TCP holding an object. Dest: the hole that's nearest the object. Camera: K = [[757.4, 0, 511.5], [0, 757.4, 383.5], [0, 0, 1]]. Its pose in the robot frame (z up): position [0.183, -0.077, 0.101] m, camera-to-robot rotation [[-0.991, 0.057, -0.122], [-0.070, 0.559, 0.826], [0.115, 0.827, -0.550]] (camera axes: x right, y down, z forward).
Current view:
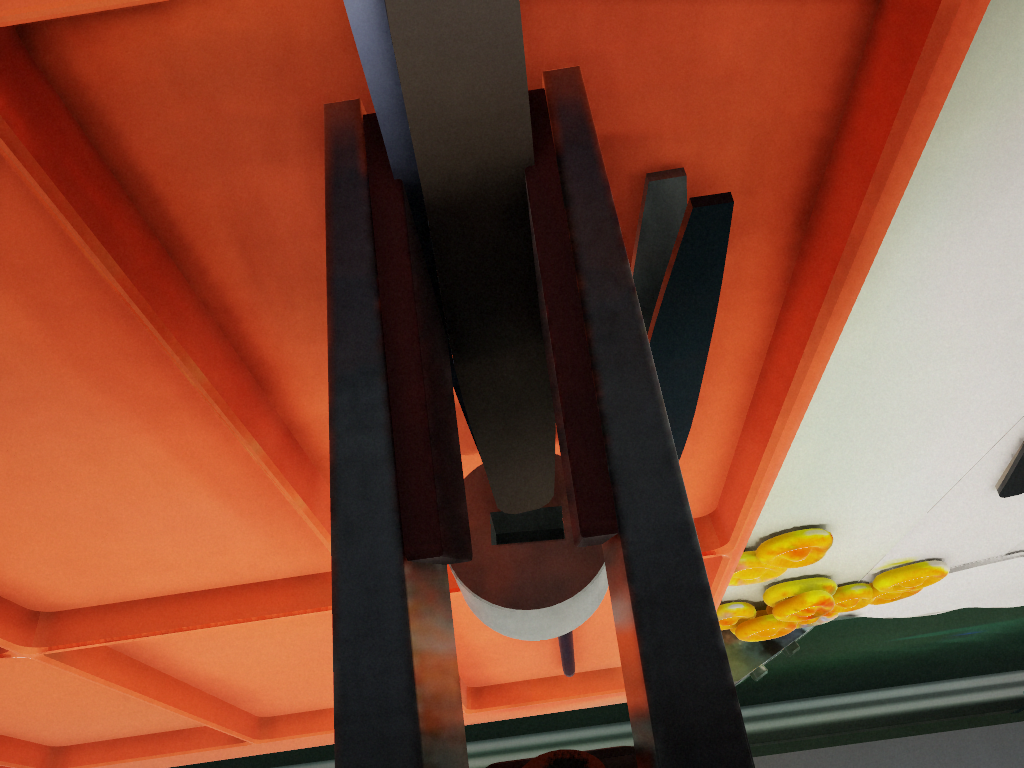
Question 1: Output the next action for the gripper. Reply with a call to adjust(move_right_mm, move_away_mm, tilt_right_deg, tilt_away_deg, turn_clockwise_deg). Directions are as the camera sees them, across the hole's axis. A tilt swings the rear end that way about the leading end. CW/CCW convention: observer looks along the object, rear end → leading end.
adjust(-0.5, 0.1, 0, 0, 9)
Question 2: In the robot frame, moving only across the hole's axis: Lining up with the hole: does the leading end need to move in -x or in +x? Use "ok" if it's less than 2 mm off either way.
ok
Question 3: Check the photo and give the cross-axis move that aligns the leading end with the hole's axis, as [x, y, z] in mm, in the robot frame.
[0.5, 0.1, 0.0]
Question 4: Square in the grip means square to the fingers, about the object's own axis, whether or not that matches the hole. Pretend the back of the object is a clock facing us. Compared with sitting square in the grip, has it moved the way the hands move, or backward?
It has moved backward, 6°.
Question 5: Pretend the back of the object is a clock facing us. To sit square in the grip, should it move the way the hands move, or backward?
It should move the way the hands move, 6°.
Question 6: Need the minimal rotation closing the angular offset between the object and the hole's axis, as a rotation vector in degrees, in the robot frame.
[0, 0, 0]
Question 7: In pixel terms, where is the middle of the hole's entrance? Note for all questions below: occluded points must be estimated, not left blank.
[526, 525]
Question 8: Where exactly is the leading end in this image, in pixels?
[525, 502]
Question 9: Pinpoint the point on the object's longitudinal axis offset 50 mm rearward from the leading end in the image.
[491, 323]
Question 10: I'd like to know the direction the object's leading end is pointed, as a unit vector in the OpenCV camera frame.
[0.09, 0.55, 0.83]
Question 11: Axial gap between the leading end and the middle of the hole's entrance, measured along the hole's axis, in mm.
9.8 mm
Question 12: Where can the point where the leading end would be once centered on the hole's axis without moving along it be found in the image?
[522, 503]
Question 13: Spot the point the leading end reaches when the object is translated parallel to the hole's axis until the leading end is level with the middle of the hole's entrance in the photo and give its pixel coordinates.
[529, 525]
